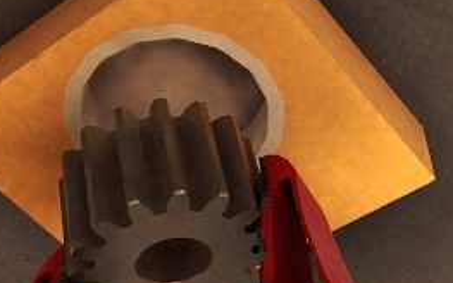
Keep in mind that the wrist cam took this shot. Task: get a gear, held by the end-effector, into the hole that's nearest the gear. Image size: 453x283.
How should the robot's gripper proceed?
Swing the gear's tail end 13 degrees to the left and 7 degrees toward the viewer, pivoting on its leading end. Move the gear 2.5 mm to the right and 0.8 mm toward the viewer. Then push it straight in.
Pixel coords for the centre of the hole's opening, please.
(173, 119)
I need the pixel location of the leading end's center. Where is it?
(156, 167)
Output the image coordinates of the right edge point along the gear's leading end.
(251, 162)
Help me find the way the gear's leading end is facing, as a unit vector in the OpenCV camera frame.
[-0.15, -0.69, 0.71]
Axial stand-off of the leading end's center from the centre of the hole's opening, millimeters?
16.7 mm
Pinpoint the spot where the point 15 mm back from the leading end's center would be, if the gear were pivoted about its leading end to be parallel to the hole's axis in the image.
(150, 215)
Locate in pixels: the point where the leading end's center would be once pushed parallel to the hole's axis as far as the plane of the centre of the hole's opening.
(161, 120)
